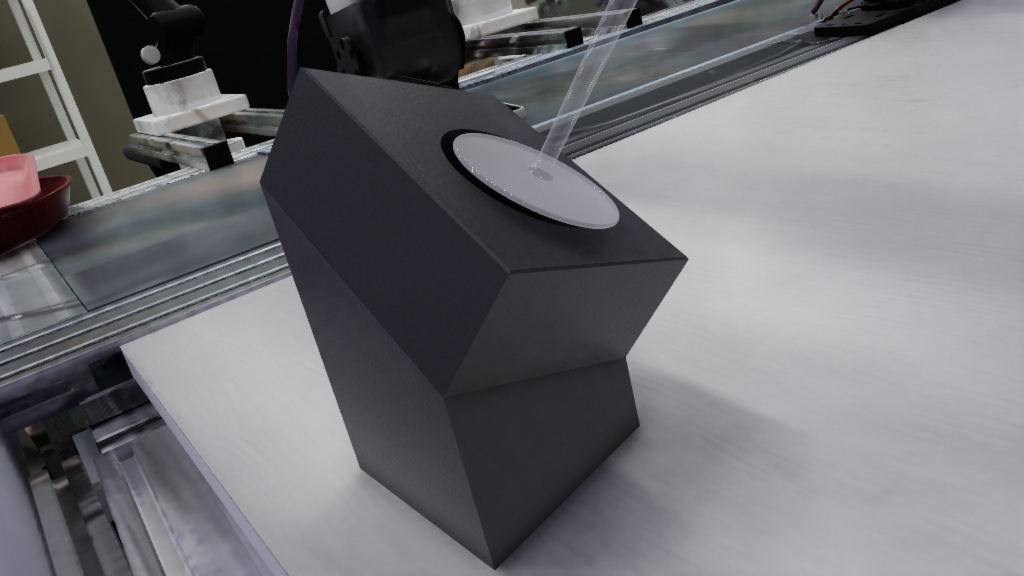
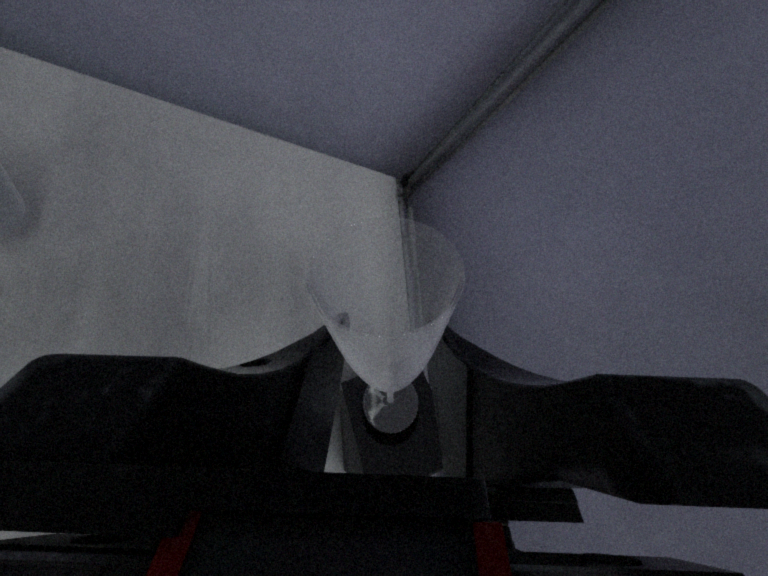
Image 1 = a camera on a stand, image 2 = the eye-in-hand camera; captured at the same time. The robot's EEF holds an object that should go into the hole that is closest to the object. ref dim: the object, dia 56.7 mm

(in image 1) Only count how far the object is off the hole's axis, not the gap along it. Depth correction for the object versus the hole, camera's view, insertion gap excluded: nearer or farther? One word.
farther
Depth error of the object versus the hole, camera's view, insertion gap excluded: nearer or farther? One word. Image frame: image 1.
nearer
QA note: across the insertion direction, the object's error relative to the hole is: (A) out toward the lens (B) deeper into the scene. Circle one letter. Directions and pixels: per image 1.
A
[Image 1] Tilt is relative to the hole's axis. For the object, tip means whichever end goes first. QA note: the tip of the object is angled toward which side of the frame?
Right
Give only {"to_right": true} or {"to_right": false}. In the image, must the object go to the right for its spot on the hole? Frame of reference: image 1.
{"to_right": false}
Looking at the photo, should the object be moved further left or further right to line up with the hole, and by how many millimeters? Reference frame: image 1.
Further left, 4 mm
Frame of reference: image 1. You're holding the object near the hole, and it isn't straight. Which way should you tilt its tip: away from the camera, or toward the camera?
away
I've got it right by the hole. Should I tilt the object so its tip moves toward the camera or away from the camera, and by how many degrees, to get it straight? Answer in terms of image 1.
Tip away from the camera, 3°
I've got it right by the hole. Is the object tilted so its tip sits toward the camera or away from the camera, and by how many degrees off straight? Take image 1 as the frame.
Tip toward the camera, 3°
